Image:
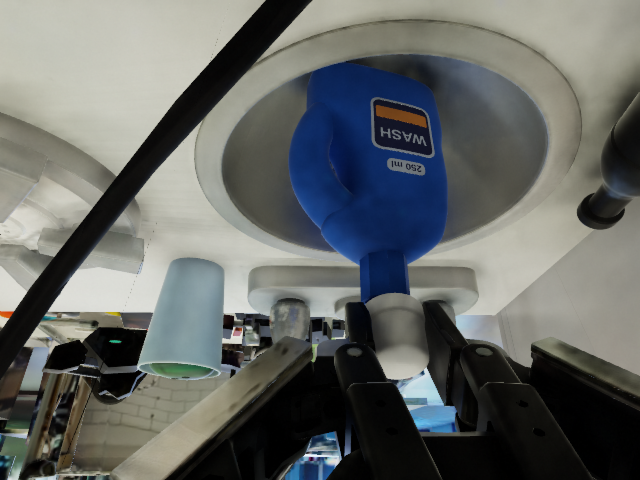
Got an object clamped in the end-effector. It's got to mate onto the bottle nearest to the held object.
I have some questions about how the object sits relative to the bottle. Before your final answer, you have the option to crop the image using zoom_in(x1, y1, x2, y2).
zoom_in(320, 240, 470, 390)
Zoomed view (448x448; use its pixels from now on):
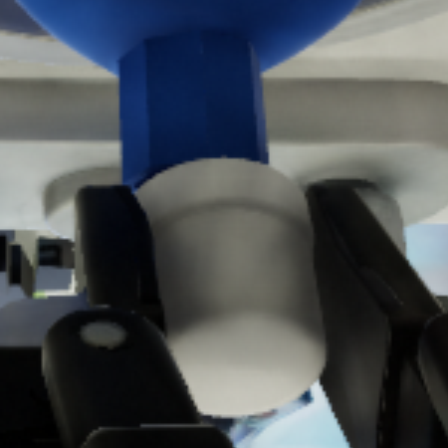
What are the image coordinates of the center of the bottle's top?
[196, 186]
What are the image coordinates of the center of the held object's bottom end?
[213, 224]
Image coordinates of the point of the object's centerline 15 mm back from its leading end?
[229, 314]
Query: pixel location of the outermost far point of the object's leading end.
[220, 285]
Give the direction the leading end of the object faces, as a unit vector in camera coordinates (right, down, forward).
[0.01, -0.61, 0.79]
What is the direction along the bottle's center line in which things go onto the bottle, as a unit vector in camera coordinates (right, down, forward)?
[0.01, -0.88, 0.48]
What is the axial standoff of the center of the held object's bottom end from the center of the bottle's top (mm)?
5
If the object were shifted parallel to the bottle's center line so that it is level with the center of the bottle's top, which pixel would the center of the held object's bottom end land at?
[211, 186]
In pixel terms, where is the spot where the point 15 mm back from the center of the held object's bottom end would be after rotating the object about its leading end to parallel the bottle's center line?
[222, 336]
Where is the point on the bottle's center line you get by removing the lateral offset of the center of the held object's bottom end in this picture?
[199, 224]
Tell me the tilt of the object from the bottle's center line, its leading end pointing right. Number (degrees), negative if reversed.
-4
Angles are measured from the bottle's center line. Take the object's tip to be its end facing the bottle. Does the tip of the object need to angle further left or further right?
Further right
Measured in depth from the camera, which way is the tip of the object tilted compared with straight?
Away from the camera
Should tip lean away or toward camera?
toward
